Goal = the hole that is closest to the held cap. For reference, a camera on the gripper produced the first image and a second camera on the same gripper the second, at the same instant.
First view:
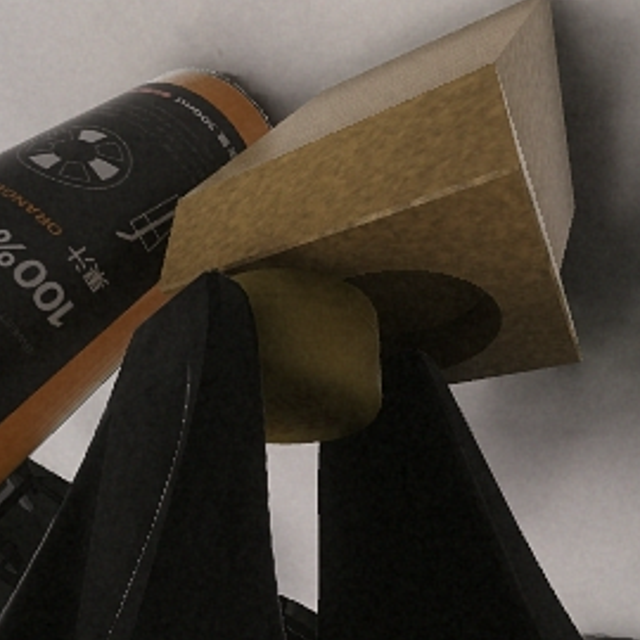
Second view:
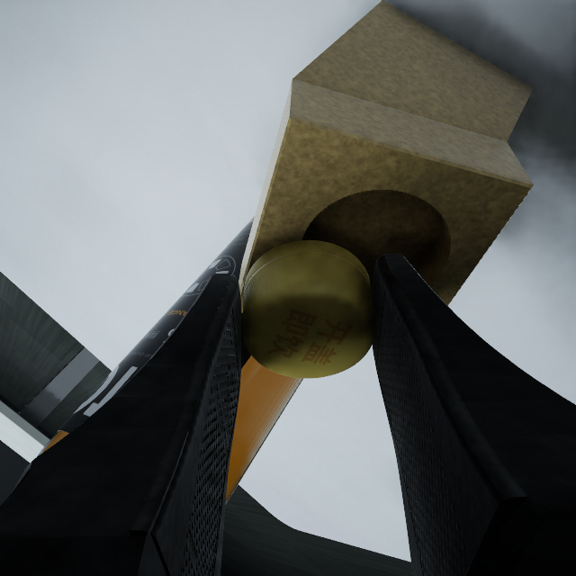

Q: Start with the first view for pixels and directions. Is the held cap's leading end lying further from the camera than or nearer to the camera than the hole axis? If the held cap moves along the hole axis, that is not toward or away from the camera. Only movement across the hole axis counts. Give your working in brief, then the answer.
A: The first view: leading end at (283, 323), hole at (393, 331)
The second view: leading end at (307, 290), hole at (374, 254)
Let g be the gap along the axis, d the offset away from the first view's camera, and s the offset to the right in the first view
s ≈ -18.7 mm
In the first view it looks -2.3 mm out along the axis: 0.86 g + 0.51 d + 0.06 s = -2.3
In the second view it looks -17.6 mm across the axis (right is positive): 0.58 d + 0.82 s = -17.6
Solving: g = 0.9 mm, d = -3.9 mm
Answer: Nearer
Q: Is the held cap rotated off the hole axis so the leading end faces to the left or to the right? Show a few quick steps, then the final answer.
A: Leading end at (283, 323)
10 mm back along its center line: (282, 377)
If it were straight, that would be at (279, 376)
The difference has a component of 3.0 px to the right
At about 6.26 px/mm, that's 3.0 / 6.26 = 0.5 mm
Its back end leans asin(0.5 / 10) = 3° that way, so its leading end points to the left
Answer: Left
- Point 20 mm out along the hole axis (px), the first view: (400, 444)
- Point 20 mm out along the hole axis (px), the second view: (383, 315)
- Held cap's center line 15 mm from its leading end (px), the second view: (309, 334)
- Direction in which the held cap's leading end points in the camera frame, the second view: [0.00, -0.66, 0.75]
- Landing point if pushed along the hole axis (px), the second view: (307, 287)
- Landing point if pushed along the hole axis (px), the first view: (283, 318)
